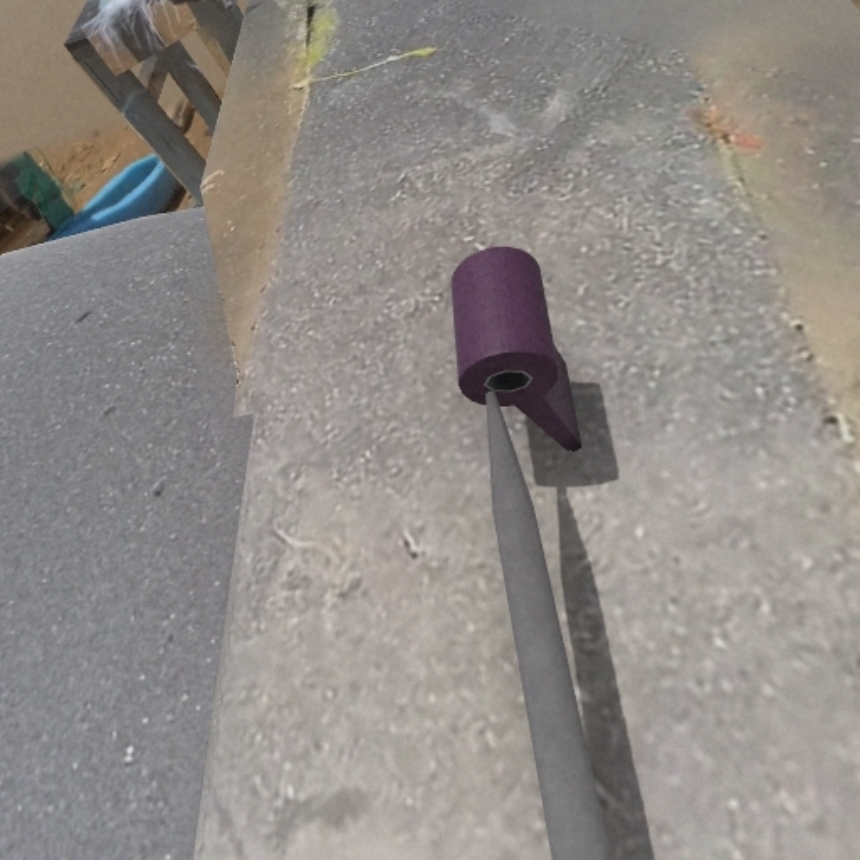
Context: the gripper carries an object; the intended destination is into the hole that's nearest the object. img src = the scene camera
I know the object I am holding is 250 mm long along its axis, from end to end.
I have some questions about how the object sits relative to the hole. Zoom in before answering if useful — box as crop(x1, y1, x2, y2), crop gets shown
crop(380, 290, 590, 500)
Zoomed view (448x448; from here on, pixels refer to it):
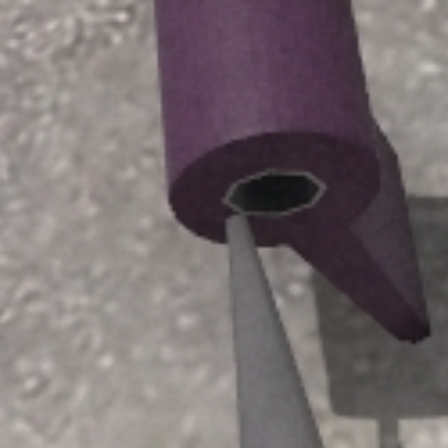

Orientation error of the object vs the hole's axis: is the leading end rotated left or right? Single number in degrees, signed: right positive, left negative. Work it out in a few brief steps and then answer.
Leading end at (236, 219)
20 mm back along its center line: (274, 415)
If it were straight, that would be at (256, 407)
The difference has a component of 16.5 px right
At about 11.06 px/mm, that's 16.5 / 11.06 = 1.5 mm
Its back end leans asin(1.5 / 20) = 4° that way, so its leading end points left
Final answer: -4

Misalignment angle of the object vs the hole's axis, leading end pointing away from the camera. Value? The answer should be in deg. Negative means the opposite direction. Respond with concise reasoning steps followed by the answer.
If it were straight, the object would be seen about 58° from end-on
It's seen about 67° from end-on
Its back end leans 67 - 58 = 9° away from the camera, so its leading end points toward the camera
Final answer: -9

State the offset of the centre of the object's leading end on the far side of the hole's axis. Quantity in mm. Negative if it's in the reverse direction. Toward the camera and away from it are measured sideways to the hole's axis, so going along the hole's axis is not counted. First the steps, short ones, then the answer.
Leading end at (236, 219), hole at (274, 194)
Gap along the axis ≈ 1.4 mm
Pushed straight in, it lands at (235, 207)
Its miss has a component of 8.0 px away from the camera
Scale that way ≈ 5.48 px/mm
Offset = 8.0 / 5.48 = 1.5 mm
Final answer: 1.5

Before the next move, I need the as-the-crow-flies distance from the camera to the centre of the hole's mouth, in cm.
10.9 cm

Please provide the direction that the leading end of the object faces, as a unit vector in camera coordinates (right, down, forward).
[-0.13, -0.93, 0.34]

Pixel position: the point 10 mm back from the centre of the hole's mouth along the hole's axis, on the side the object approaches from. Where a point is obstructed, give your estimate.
(285, 283)
